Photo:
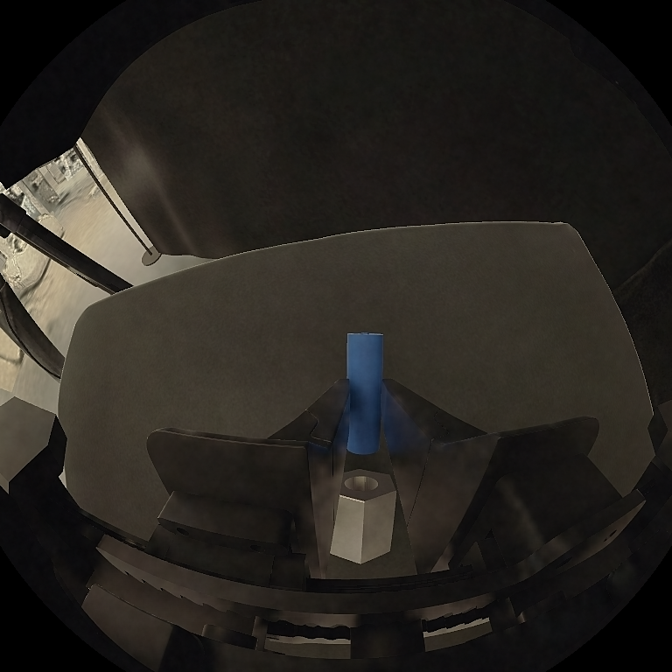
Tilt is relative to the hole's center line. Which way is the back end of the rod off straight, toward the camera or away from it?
Toward the camera, by 6°.

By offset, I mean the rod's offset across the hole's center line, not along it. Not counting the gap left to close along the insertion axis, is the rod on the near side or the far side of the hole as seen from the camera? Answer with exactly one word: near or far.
near

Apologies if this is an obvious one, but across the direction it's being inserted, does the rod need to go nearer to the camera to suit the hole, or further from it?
further

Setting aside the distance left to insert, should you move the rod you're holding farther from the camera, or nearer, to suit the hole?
Farther
